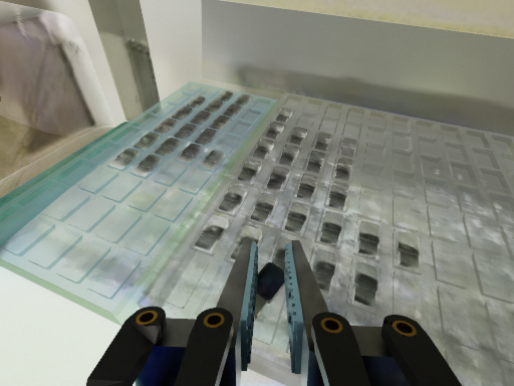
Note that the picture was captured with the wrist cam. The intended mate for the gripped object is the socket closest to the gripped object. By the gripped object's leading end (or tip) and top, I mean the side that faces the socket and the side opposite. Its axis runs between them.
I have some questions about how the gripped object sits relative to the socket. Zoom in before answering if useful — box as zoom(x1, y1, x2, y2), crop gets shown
zoom(180, 230, 320, 370)
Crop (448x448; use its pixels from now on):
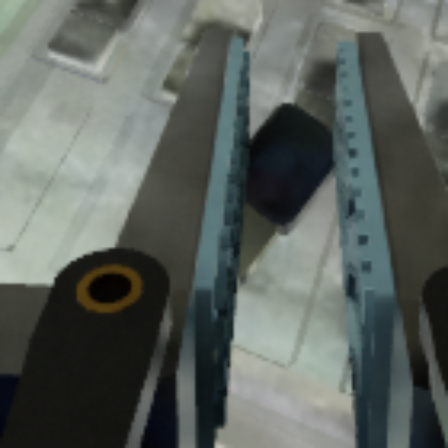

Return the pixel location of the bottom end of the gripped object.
[267, 196]

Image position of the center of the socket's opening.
[272, 253]

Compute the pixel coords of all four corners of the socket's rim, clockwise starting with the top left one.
[254, 153], [348, 188], [294, 371], [186, 326]

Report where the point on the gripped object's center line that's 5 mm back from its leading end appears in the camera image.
[267, 186]

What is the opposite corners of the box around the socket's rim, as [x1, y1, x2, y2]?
[186, 153, 348, 371]

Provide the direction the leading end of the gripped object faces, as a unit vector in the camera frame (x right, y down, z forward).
[0.04, 0.64, 0.77]

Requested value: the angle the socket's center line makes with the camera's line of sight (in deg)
23 deg

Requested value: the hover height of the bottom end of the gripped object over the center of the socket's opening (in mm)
14 mm

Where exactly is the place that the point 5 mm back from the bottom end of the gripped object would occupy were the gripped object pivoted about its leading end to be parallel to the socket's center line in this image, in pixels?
[269, 183]

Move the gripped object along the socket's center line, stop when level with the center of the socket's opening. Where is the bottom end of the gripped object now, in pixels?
[263, 231]

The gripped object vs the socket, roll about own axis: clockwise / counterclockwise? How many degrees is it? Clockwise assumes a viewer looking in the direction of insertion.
Clockwise, 19 deg

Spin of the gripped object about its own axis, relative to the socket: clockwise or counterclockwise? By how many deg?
Clockwise, 19 deg

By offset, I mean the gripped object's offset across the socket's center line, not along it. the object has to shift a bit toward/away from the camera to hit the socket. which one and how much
toward, 4 mm

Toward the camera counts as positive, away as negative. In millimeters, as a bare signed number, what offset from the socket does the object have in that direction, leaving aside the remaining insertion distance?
-4
